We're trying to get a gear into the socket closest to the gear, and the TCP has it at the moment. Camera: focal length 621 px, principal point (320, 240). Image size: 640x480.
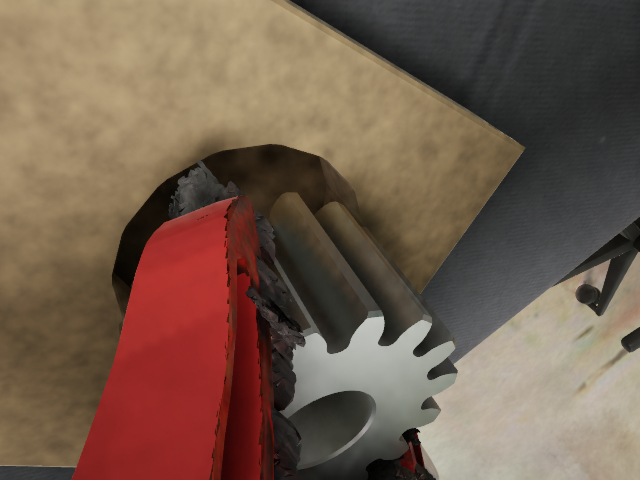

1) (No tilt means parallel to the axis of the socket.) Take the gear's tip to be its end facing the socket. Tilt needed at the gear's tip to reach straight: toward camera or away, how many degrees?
Away, 4.3°
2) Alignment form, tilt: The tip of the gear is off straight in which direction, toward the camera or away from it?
The tip is off straight by 4.3° toward the camera.
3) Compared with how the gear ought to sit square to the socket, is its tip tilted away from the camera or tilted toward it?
Toward it
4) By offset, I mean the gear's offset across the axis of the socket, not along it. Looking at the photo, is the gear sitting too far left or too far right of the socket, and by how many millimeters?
Too far left, 2 mm
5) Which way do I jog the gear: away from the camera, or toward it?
toward
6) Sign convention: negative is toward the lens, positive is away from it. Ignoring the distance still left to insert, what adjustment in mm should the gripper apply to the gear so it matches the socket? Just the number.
-2
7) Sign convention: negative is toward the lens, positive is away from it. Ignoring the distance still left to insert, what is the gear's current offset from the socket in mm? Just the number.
2
